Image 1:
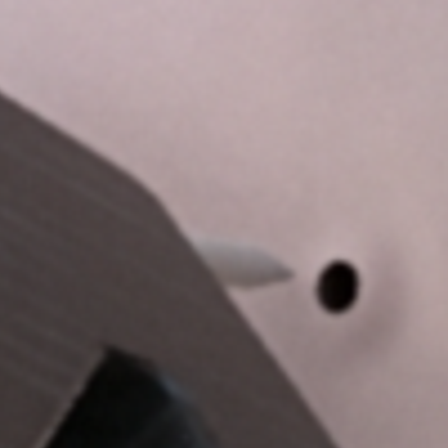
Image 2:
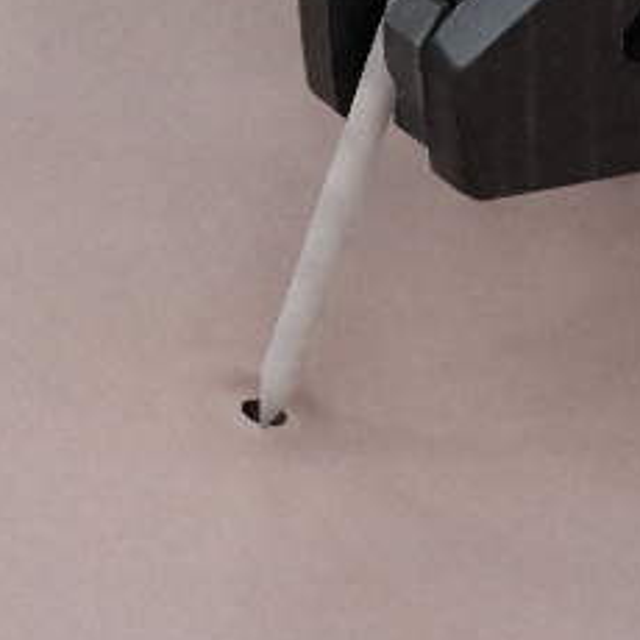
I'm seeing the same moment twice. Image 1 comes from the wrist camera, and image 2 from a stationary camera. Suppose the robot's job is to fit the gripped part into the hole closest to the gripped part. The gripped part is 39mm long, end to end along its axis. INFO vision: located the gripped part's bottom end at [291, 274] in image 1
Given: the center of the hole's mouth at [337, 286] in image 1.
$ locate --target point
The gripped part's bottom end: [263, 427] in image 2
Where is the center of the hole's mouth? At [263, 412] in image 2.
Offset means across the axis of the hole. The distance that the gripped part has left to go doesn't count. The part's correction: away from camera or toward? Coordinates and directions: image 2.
Away from the camera.
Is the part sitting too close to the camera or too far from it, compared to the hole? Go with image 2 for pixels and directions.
Too close
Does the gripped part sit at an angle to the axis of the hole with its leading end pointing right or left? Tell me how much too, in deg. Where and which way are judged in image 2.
0°
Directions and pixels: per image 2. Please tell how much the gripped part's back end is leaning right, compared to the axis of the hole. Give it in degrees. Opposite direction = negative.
0
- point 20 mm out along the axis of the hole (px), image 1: [30, 228]
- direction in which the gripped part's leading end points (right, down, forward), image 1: [0.62, 0.07, 0.78]
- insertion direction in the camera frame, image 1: [0.60, 0.08, 0.79]
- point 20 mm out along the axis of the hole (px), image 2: [373, 80]
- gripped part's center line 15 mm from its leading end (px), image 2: [347, 181]
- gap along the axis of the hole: 0.5 mm
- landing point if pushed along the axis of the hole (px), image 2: [260, 435]
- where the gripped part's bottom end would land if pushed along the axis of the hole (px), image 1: [297, 276]
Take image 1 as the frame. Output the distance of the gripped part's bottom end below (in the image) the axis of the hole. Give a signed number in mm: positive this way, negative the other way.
-0.1
